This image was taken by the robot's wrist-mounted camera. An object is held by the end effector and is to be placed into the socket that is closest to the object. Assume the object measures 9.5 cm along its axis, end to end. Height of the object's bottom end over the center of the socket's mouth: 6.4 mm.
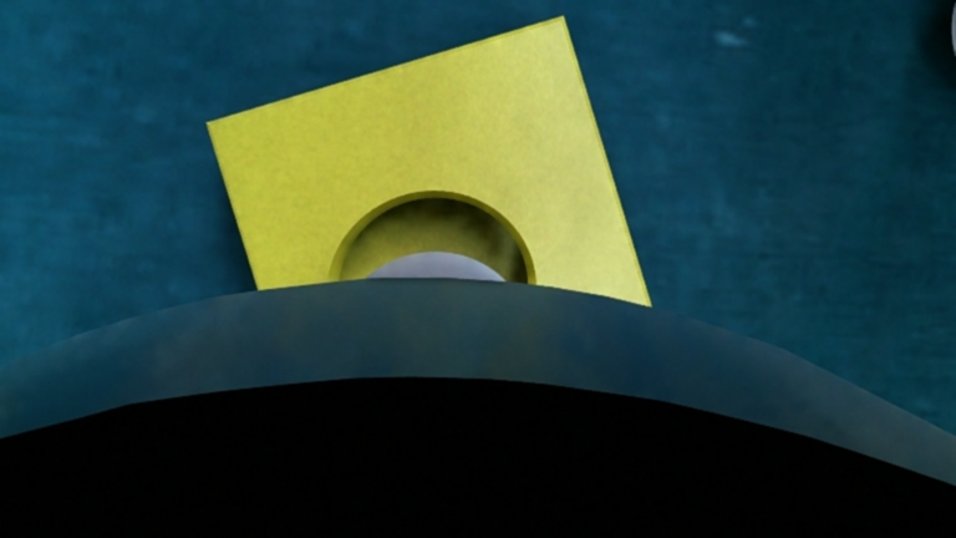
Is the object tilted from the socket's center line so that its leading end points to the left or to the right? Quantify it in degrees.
Unclear from this view: somewhere between 38.0 degrees left and 5.0 degrees right. I'd look again from closer, or from another side.
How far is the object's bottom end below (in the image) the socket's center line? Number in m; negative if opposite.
0.0128
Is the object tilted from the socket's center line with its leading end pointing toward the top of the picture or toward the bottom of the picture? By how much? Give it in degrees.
Hard to tell from this view: somewhere between 13.0 degrees up and 30.0 degrees down. I'd look again from closer, or from another side.
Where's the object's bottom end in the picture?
(432, 345)
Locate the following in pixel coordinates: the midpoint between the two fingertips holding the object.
(430, 402)
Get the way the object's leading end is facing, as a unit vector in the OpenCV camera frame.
[-0.05, -0.10, 0.99]
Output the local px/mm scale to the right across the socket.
4.0
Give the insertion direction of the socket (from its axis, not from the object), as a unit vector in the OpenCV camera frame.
[-0.03, -0.01, 1.00]
